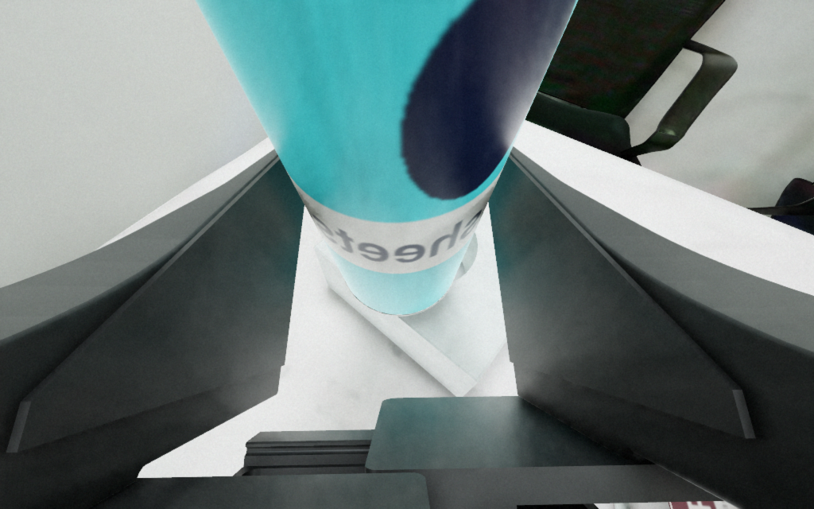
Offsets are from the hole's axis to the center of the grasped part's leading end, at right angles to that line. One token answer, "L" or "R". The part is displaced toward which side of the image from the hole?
L

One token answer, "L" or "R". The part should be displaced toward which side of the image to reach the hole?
R

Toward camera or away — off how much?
21.2 mm toward the camera.

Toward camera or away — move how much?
21.2 mm away from the camera.

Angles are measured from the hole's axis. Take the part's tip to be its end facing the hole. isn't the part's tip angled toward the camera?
no

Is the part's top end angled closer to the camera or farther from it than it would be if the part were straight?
It's angled closer to the camera.
